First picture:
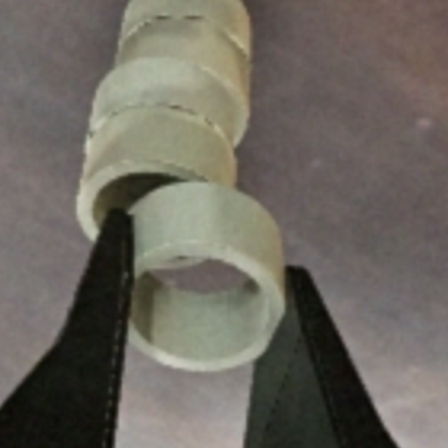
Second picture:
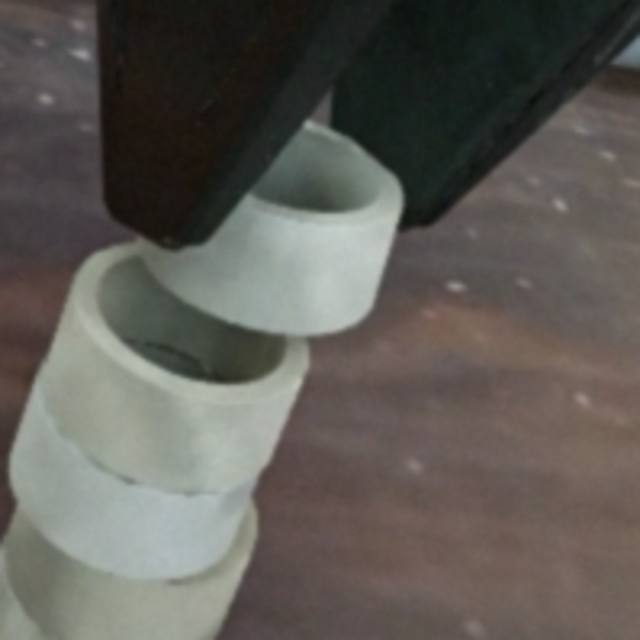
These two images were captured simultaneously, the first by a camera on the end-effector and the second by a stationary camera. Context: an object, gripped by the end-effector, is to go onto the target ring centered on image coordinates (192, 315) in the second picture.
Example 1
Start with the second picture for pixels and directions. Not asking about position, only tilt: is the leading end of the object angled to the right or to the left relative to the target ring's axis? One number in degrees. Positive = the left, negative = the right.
-4
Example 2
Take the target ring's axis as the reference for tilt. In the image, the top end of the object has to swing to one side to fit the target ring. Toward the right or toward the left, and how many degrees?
Toward the right, 4°
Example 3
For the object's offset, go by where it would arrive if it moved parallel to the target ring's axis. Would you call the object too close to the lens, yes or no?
No
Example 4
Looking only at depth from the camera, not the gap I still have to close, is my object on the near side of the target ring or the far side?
It's on the far side.
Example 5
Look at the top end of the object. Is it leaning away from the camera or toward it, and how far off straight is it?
Away from the camera, 4 degrees
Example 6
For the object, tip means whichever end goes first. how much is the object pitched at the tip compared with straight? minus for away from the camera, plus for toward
+4°
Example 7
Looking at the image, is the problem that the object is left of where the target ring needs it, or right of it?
It's right of it.
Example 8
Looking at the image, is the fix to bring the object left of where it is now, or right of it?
The fix is to bring it left.
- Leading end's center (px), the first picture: [200, 244]
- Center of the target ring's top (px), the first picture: [154, 217]
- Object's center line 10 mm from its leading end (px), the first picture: [197, 307]
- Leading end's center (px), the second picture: [254, 268]
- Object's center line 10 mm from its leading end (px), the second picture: [283, 165]
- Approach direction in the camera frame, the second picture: [-0.30, 0.89, 0.35]
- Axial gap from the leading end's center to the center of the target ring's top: 3.4 mm
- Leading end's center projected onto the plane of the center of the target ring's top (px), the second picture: [242, 299]
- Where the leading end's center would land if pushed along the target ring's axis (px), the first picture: [201, 222]
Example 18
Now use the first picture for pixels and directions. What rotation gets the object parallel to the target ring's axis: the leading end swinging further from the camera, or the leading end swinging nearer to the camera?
Nearer
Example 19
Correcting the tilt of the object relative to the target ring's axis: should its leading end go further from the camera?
No
